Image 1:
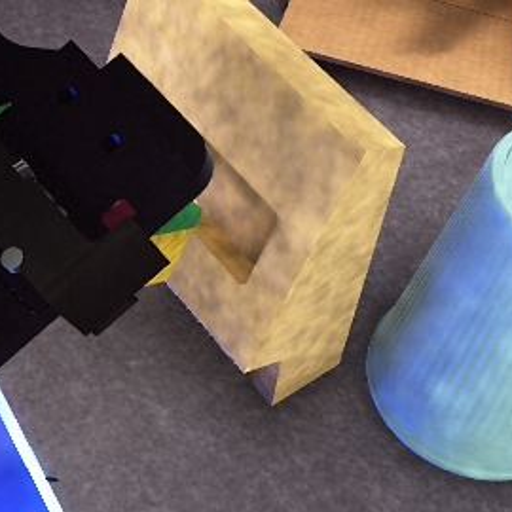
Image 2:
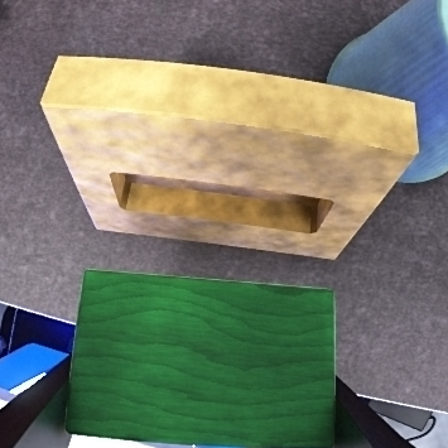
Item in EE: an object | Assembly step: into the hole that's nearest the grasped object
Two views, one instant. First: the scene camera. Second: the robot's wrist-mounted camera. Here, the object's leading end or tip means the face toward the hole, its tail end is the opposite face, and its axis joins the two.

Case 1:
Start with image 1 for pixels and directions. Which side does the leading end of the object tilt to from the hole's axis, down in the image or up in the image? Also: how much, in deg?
1° up

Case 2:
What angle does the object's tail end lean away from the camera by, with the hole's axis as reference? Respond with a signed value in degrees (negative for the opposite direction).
-4

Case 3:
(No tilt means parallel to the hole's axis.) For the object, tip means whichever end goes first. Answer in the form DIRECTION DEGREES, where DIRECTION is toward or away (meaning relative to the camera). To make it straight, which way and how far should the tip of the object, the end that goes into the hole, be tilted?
toward 4

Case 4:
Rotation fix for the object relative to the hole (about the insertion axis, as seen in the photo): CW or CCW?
CCW

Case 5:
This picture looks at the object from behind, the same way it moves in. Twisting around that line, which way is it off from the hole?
Clockwise.

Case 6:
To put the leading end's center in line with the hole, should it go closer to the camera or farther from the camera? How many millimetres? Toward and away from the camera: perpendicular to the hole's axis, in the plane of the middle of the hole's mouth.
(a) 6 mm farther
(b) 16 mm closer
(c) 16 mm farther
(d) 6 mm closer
a

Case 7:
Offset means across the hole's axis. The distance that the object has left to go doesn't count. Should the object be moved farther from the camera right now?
Yes

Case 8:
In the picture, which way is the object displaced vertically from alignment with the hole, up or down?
Up
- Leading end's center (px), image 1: [109, 162]
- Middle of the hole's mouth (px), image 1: [189, 176]
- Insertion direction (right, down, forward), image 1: [0.65, -0.22, 0.73]
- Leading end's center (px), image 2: [208, 291]
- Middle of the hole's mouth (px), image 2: [219, 204]
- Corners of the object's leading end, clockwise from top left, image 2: [83, 266], [336, 287], [312, 311], [97, 294]
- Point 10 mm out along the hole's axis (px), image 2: [216, 230]
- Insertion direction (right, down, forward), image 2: [0.11, -0.95, 0.29]
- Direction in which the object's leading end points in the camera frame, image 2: [0.05, -0.94, 0.33]
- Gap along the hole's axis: 34 mm
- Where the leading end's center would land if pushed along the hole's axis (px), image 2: [221, 191]
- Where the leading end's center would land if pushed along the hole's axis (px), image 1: [199, 152]
